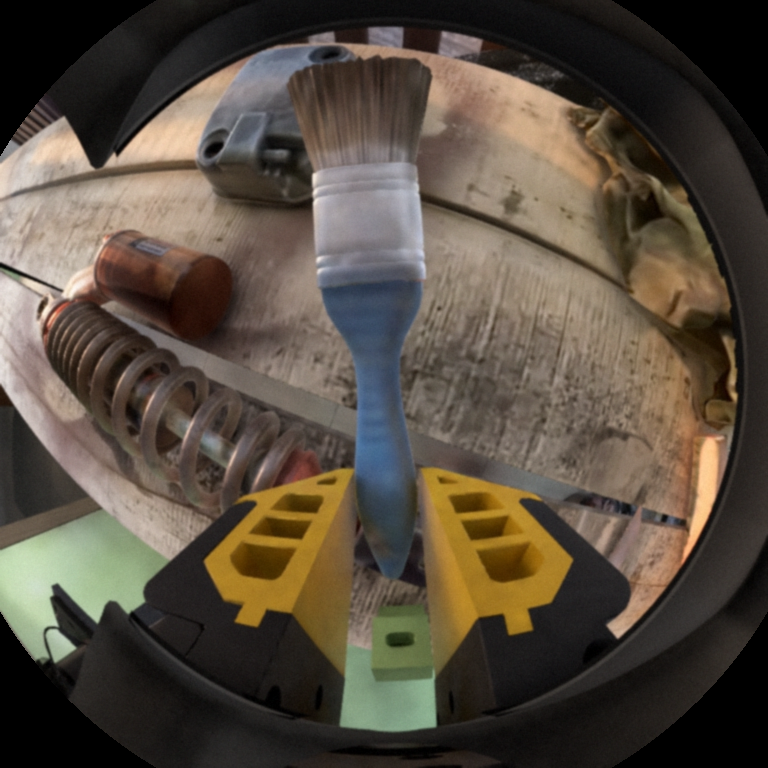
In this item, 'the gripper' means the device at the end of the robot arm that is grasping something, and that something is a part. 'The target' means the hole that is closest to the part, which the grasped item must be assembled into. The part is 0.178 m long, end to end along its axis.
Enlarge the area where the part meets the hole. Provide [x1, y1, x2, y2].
[270, 480, 490, 700]
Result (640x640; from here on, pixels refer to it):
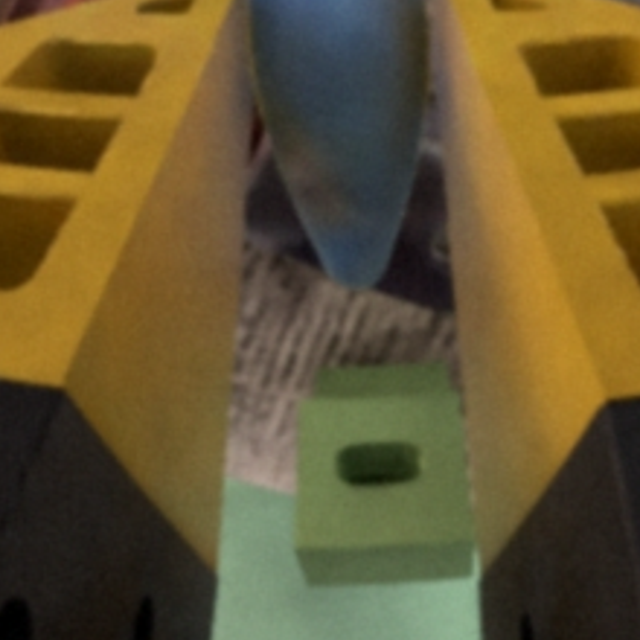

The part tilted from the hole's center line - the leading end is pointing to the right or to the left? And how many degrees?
left, 1 degree

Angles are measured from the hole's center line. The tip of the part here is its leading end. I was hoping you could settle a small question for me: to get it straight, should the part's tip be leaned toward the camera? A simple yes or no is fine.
No

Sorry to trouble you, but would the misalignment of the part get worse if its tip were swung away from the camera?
No

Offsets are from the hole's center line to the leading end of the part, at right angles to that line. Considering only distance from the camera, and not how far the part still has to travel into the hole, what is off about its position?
It is too far from the camera
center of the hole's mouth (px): (379, 463)
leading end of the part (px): (357, 283)
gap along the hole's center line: 41.7 mm
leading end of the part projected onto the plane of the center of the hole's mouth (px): (373, 423)
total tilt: 3 degrees
